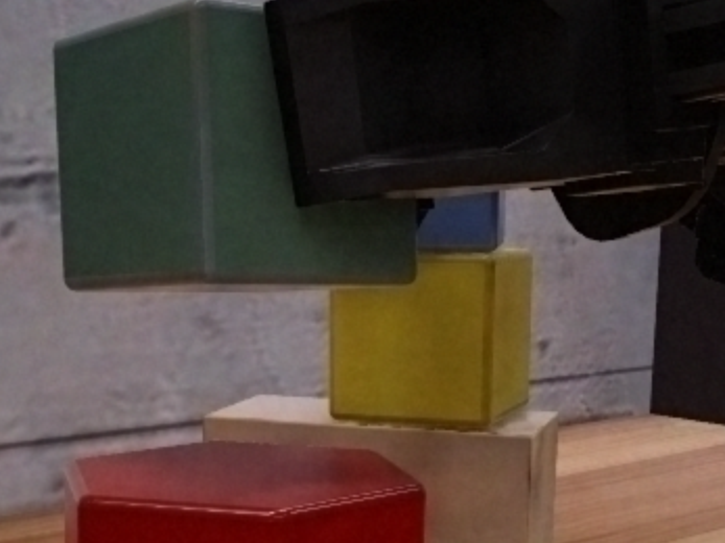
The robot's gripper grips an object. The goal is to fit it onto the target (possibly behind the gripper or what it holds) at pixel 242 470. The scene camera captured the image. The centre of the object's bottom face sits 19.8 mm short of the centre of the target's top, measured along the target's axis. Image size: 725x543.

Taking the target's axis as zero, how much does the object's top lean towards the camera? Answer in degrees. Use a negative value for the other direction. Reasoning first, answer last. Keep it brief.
If it were straight, the object would be seen about 86° from end-on
It's seen about 91° from end-on
Its top leans 91 - 86 = 5° farther from the camera, so its lower end points closer to the camera
Answer: -5

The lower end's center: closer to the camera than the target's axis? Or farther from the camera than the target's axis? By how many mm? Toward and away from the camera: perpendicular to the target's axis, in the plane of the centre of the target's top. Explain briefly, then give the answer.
Lower end at (238, 289), target at (242, 470)
Gap along the axis ≈ 19.8 mm
Pushed straight on, it lands at (239, 461)
Its miss has a component of 9.0 px farther from the camera
Scale that way ≈ 1.63 px/mm
Offset = 9.0 / 1.63 = 5.5 mm
Answer: 5.5 mm farther

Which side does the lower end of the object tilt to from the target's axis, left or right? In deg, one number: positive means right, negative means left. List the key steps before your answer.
Lower end at (238, 289)
20 mm back along its center line: (234, 107)
If it were straight, that would be at (238, 105)
The difference has a component of 4.3 px left
At about 9.07 px/mm, that's 4.3 / 9.07 = 0.5 mm
Its top leans asin(0.5 / 20) = 1° that way, so its lower end points right
Answer: 1

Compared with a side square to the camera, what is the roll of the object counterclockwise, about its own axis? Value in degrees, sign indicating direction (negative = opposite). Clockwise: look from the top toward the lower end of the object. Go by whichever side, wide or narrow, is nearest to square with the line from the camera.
35
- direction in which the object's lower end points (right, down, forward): [0.01, 0.99, 0.13]
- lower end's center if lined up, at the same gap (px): (242, 292)
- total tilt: 6°
